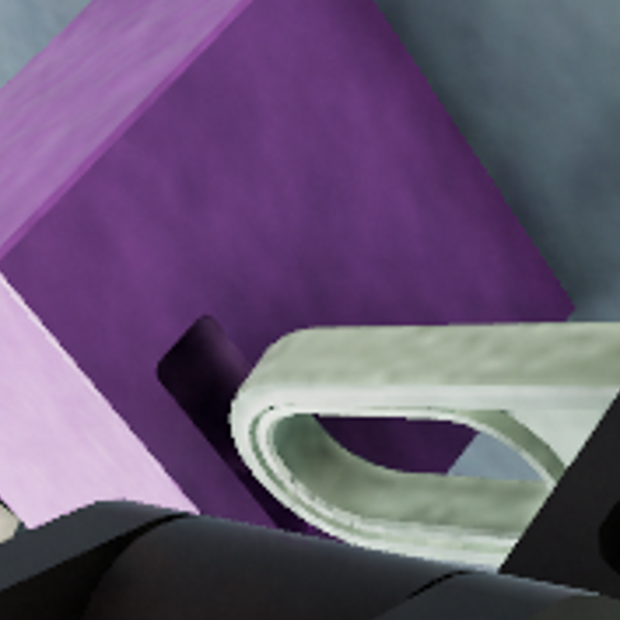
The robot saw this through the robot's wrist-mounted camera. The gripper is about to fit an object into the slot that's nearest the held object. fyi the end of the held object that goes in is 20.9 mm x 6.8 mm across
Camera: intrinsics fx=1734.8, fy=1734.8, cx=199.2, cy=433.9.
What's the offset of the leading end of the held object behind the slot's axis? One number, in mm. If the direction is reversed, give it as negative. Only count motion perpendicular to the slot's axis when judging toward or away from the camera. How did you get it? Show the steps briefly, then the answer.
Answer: Leading end at (262, 438), slot at (252, 432)
Gap along the axis ≈ 1.4 mm
Pushed straight in, it lands at (253, 437)
Its miss has a component of 1.2 px away from the viewer
Scale that way ≈ 9.65 px/mm
Offset = 1.2 / 9.65 = 0.1 mm
Answer: 0.1
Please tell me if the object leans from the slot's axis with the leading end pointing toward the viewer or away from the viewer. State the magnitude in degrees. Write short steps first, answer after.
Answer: If it were straight, the object would be seen about 35° from end-on
It's seen about 47° from end-on
Its tail end leans 47 - 35 = 12° away from the viewer, so its leading end points toward the viewer
Answer: toward, 12°
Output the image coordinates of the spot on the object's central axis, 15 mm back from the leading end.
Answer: (404, 446)
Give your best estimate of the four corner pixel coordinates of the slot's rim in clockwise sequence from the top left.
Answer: (206, 308), (346, 488), (296, 550), (150, 370)
